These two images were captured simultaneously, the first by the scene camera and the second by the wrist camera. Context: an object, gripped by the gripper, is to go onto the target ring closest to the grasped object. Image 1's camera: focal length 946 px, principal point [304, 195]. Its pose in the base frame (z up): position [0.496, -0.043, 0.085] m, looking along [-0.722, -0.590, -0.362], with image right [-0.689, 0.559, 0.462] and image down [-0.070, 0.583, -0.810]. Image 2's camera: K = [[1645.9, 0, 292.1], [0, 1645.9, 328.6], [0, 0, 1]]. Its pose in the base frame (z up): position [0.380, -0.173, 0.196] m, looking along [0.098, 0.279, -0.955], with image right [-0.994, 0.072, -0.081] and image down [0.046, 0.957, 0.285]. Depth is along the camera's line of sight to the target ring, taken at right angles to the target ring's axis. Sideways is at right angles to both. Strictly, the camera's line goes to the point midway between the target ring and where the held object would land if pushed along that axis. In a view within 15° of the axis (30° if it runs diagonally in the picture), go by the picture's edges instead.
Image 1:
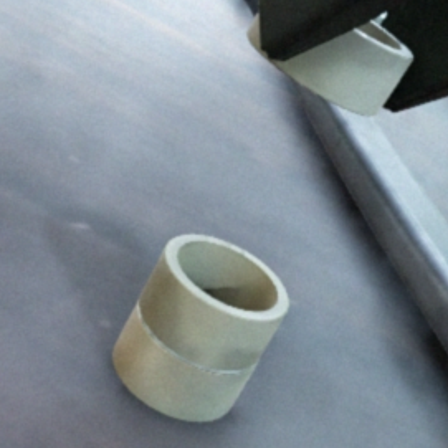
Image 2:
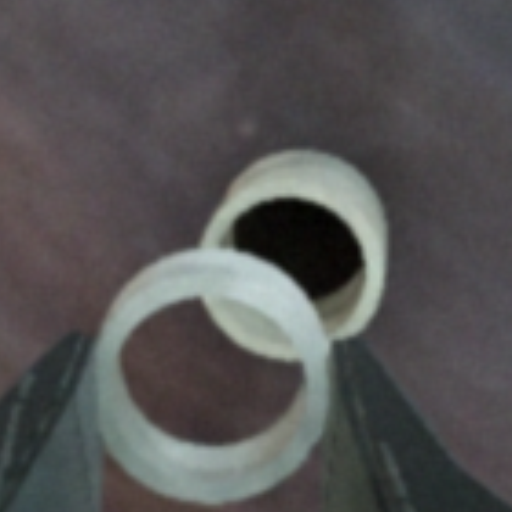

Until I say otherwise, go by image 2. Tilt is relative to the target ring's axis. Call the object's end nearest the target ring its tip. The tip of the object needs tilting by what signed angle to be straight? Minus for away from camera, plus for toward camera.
+2°

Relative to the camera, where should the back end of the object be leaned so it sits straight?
Away from the camera
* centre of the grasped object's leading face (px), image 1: [311, 74]
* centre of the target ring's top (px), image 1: [228, 275]
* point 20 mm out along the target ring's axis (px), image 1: [287, 168]
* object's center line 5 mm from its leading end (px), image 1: [331, 43]
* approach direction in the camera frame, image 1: [-0.46, 0.81, 0.36]
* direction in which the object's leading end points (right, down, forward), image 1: [-0.52, 0.80, 0.29]
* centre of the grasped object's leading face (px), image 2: [212, 359]
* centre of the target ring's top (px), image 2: [289, 271]
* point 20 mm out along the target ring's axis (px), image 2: [273, 321]
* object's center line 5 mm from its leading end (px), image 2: [210, 375]
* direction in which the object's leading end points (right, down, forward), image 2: [-0.01, -0.28, 0.96]
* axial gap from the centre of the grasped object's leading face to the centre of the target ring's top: 35 mm
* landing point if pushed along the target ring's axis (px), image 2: [252, 265]
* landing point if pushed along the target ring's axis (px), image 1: [204, 271]
